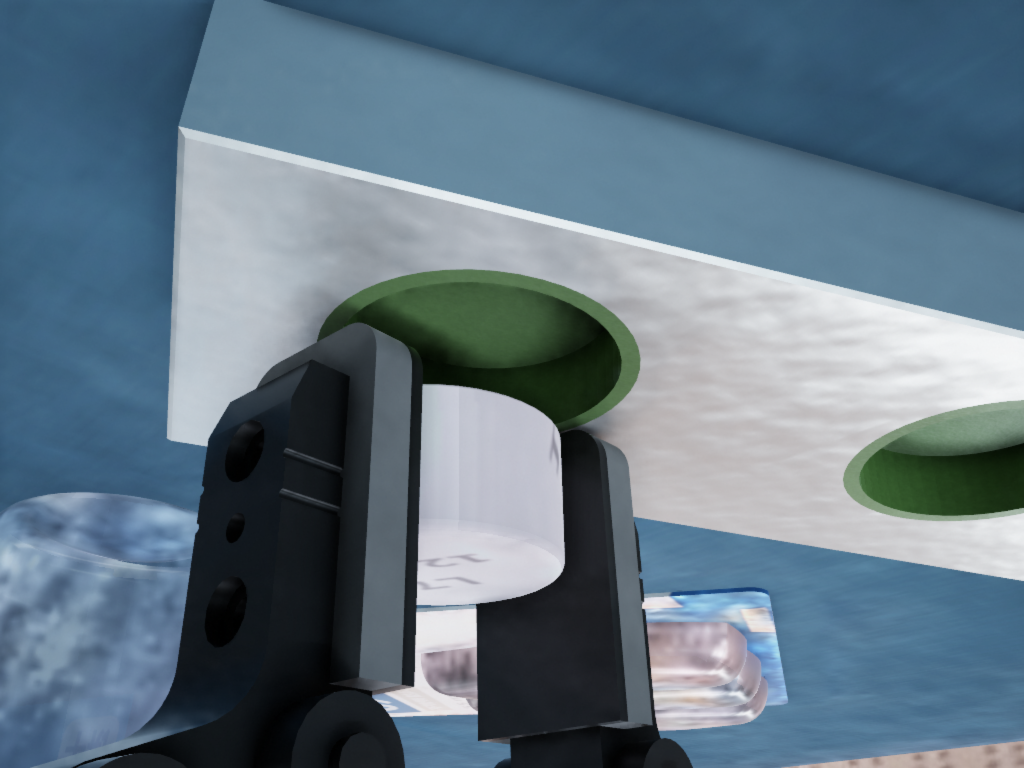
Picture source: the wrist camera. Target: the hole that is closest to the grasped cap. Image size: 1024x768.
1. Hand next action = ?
Tilt the grasped cap's back end 2.5 degrees to the left and 3.1 degrees nearer to the camera, pivoting on its leading end. Shift the grasped cap 5 mm to the right and 9 mm nearer to the camera. Then push it straight in.
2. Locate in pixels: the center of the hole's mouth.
(478, 366)
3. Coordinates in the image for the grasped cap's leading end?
(433, 440)
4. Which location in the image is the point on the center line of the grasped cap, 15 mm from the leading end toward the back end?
(429, 555)
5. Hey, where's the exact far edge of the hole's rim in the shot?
(471, 432)
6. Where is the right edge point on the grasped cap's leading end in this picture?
(559, 444)
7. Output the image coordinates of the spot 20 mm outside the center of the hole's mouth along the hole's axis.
(469, 519)
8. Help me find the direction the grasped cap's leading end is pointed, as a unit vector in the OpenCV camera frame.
[0.00, -0.89, 0.46]
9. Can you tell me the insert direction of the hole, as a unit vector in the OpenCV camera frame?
[0.03, -0.86, 0.51]
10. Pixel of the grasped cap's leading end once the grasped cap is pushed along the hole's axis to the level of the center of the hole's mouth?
(437, 399)
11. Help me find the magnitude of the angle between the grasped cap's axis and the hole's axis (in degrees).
4.0 degrees
